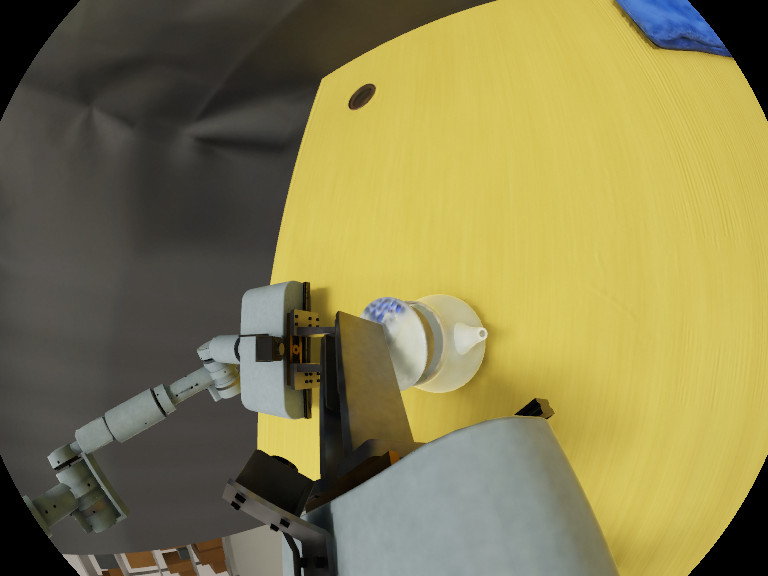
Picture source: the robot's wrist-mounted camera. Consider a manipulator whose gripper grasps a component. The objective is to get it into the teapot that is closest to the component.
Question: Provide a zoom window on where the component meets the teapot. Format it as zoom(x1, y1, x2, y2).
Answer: zoom(330, 230, 500, 400)
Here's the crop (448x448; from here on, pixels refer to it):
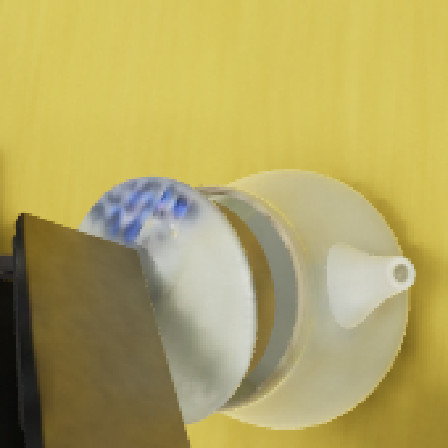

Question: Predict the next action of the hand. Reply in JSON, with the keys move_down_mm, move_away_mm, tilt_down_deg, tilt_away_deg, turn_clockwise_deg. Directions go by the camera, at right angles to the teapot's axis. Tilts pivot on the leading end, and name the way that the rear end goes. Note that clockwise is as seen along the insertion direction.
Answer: {"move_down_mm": 0.7, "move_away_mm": 2.6, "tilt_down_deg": -7, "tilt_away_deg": -7, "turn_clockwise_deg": 0}
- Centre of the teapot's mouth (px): (199, 298)
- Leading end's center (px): (192, 296)
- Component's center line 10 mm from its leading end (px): (167, 300)
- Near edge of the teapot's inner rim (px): (297, 299)
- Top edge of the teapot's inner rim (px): (201, 192)
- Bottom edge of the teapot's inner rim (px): (197, 405)
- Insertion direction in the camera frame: [0.60, 0.16, 0.78]
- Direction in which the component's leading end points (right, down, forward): [0.69, 0.03, 0.73]
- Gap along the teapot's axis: 7.5 mm
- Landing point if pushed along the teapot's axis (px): (207, 296)
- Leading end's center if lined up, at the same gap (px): (184, 298)
